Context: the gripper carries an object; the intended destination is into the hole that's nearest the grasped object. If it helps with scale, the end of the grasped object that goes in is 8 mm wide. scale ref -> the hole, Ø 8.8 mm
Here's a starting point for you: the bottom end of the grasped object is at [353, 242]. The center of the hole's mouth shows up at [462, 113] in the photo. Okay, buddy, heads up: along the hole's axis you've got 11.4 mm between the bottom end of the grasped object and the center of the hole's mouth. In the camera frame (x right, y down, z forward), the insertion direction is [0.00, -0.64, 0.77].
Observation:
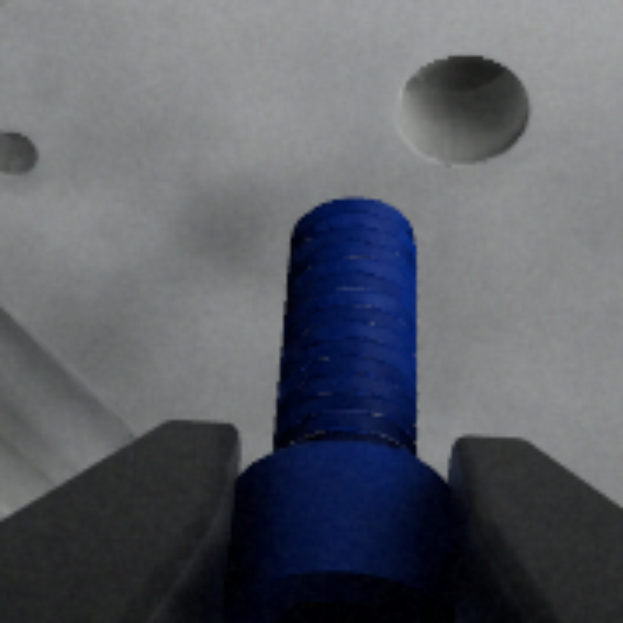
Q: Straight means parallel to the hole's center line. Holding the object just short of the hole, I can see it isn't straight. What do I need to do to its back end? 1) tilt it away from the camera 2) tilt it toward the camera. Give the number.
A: 2
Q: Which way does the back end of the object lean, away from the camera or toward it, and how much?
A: Away from the camera, 5 degrees.
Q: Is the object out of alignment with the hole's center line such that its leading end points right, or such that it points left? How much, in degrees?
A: Right, 1°
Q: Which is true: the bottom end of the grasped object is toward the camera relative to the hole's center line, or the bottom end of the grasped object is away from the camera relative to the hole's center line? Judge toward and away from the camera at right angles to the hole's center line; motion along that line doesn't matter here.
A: Away
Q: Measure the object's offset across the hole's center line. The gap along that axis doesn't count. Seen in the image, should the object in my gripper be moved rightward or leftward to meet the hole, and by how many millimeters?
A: Rightward, 7.3 mm
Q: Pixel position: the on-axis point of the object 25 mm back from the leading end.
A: [339, 585]
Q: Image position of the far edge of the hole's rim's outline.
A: [461, 165]
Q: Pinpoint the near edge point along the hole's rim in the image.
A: [463, 57]
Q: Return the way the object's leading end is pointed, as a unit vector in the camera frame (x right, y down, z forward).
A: [0.01, -0.71, 0.71]
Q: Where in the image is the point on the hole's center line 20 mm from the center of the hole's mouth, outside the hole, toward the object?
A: [474, 310]
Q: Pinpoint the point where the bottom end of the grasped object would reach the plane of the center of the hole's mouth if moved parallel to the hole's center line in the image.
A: [357, 137]
